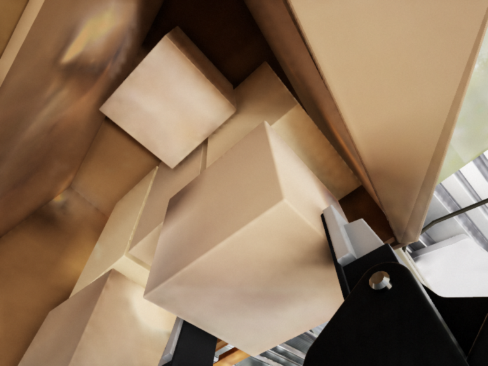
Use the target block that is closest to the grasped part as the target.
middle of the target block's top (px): (284, 183)
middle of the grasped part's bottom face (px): (254, 199)
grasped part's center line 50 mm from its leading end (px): (264, 284)
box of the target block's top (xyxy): [204, 103, 361, 243]
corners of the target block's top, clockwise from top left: (204, 180), (297, 103), (361, 185), (275, 243)
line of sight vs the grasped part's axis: 37°
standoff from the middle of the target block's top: 2 mm
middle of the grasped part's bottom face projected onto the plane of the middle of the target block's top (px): (254, 196)
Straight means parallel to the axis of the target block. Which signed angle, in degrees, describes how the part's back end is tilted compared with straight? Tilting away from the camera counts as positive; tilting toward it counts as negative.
+2°
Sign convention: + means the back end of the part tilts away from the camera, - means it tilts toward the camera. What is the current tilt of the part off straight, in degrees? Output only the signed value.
+2
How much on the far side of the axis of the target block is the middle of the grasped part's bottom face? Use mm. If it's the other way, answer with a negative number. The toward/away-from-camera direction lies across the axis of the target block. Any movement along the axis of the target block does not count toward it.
3
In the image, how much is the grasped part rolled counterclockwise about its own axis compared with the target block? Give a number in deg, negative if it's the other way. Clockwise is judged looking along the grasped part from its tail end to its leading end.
1
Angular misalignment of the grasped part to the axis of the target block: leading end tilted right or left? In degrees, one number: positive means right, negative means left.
2
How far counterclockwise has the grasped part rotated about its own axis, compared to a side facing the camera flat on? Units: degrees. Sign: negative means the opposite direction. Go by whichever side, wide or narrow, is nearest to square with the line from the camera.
35
